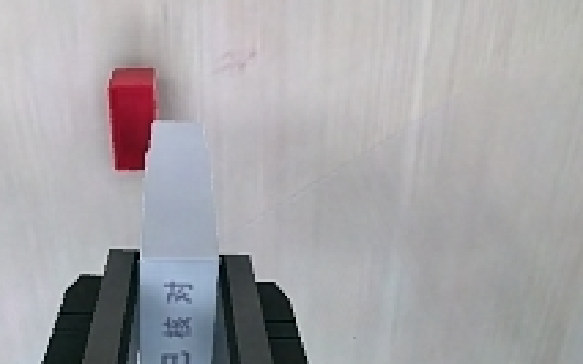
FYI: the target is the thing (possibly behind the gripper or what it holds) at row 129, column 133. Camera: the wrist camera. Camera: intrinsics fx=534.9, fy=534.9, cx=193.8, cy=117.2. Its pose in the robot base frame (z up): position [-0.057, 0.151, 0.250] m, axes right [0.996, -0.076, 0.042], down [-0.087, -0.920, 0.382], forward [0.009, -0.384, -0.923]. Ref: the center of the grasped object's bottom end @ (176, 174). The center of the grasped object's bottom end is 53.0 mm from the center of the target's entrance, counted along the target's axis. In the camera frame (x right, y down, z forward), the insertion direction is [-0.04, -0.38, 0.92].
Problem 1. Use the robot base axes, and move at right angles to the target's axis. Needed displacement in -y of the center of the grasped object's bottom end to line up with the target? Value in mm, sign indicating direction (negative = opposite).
7

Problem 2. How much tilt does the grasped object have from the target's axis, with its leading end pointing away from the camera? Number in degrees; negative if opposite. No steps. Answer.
0

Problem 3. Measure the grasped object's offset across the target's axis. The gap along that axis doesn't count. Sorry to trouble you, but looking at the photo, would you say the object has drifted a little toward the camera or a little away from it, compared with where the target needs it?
toward

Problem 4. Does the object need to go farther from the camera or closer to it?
Farther from the camera, by 10 mm.

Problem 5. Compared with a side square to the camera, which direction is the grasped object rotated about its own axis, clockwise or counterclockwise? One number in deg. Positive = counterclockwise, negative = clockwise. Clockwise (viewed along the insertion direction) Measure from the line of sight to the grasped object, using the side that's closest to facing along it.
-2
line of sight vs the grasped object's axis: 29°

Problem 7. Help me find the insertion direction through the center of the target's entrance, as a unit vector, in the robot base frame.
[0.00, 0.00, -1.00]
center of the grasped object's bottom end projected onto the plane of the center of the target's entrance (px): (175, 109)

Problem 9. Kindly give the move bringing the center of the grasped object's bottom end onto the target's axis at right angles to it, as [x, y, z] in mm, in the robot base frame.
[-17.0, -6.8, 0.0]
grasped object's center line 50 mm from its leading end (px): (176, 288)

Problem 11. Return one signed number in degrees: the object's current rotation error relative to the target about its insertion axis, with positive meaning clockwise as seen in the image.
3
